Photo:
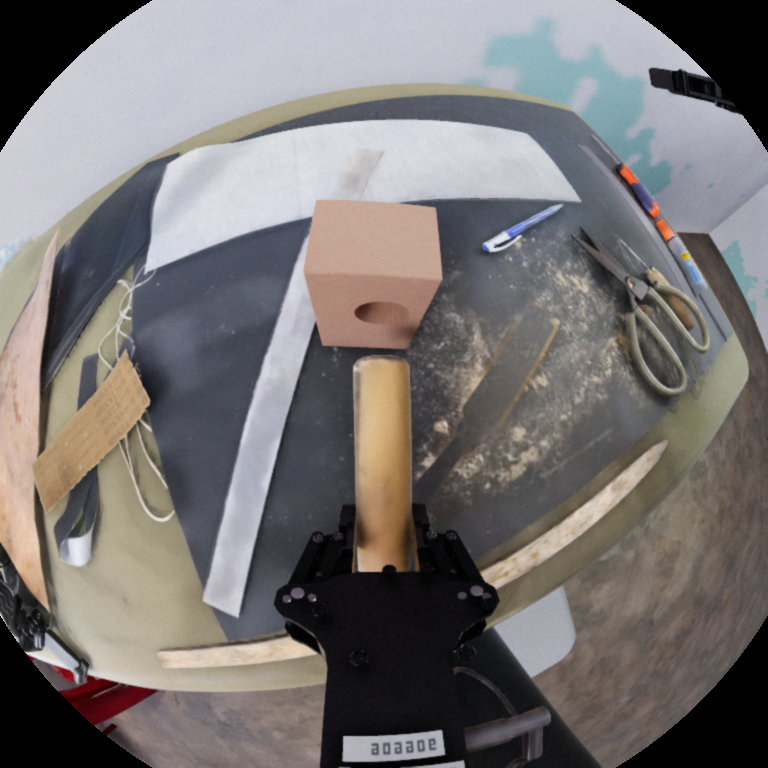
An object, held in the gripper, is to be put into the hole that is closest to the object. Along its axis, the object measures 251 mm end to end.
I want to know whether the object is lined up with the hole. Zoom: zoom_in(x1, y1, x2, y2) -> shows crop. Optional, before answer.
zoom_in(190, 260, 540, 610)
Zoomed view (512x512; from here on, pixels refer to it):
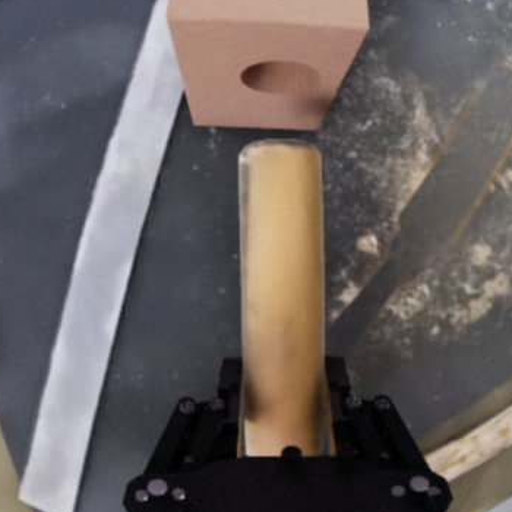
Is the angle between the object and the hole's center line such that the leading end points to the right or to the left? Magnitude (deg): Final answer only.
1° left
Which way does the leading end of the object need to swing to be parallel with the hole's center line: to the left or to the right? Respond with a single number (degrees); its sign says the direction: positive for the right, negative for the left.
+1
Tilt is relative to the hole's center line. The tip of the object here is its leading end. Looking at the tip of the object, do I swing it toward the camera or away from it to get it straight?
Away
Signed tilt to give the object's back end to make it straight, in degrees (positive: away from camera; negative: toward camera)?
-4°
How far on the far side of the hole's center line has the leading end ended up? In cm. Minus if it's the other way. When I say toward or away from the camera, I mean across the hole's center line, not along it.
0.0
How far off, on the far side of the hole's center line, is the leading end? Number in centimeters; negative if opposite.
0.0
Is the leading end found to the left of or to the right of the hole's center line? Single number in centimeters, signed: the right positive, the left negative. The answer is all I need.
0.0
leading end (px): (279, 145)
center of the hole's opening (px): (280, 78)
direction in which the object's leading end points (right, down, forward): [-0.01, -0.99, 0.14]
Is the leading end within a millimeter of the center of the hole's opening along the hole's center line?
no
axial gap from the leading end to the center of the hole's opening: 2.9 cm
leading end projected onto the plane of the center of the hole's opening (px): (281, 78)
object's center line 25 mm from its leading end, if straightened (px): (278, 209)
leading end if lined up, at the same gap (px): (279, 145)
